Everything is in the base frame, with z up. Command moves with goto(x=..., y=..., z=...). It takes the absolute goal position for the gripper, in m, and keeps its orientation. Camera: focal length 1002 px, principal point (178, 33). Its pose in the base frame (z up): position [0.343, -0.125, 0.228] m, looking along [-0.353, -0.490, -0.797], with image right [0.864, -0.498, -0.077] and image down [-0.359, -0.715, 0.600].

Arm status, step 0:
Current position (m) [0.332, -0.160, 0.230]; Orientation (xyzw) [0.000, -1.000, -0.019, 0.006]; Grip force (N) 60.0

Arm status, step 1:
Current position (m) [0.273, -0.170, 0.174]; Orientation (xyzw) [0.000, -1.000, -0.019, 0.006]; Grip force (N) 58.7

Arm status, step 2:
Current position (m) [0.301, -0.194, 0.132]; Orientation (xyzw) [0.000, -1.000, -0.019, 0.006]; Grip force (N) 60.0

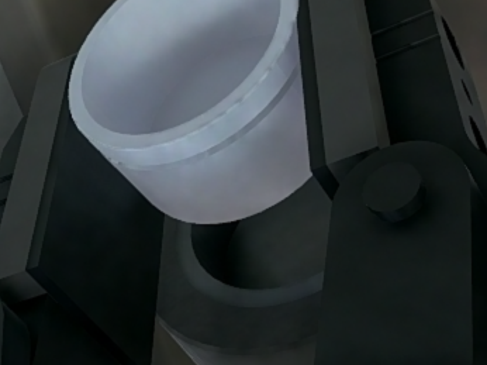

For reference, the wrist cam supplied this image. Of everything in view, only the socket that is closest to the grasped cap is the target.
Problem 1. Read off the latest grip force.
60.0 N
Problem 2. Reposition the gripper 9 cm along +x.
goto(x=0.391, y=-0.194, z=0.132)
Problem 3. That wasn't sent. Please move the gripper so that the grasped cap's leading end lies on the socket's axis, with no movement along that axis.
goto(x=0.300, y=-0.194, z=0.129)
